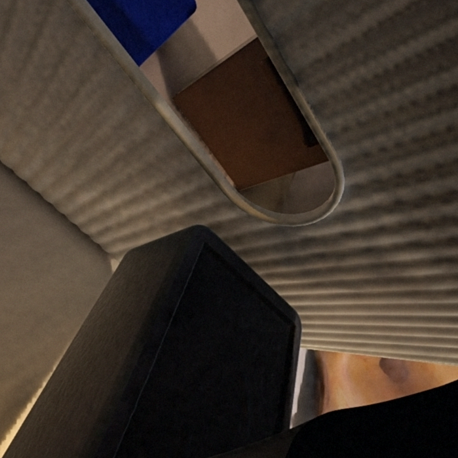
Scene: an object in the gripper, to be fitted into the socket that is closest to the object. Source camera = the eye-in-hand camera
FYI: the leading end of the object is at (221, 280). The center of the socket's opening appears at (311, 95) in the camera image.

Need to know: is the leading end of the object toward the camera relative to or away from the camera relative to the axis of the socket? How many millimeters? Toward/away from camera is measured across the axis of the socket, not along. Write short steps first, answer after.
Leading end at (221, 280), socket at (311, 95)
Gap along the axis ≈ 117.6 mm
Pushed straight in, it lands at (307, 106)
Its miss has a component of 12.2 px away from the camera
Scale that way ≈ 1.84 px/mm
Offset = 12.2 / 1.84 = 6.6 mm
Final answer: 6.6 mm away

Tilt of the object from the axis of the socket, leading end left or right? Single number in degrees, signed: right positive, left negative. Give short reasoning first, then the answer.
Leading end at (221, 280)
30 mm back along its center line: (186, 387)
If it were straight, that would be at (172, 381)
The difference has a component of 15.5 px right
At about 4.21 px/mm, that's 15.5 / 4.21 = 3.7 mm
Its back end leans asin(3.7 / 30) = 7° that way, so its leading end points left
Final answer: -7

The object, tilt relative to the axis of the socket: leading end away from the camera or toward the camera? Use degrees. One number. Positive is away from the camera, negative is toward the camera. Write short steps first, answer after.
If it were straight, the object would be seen about 62° from end-on
It's seen about 62° from end-on
Its back end leans 62 - 62 = 0°
Final answer: 0

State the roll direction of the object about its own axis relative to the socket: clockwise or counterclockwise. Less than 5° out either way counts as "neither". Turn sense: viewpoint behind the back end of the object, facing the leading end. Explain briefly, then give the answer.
Across its leading end, its midline runs from (166, 233) to (265, 317)
Matched to the socket, that would run from (168, 232) to (263, 317)
So it's rolled about 2° counterclockwise
Final answer: neither
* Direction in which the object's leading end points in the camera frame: [0.25, -0.73, 0.64]
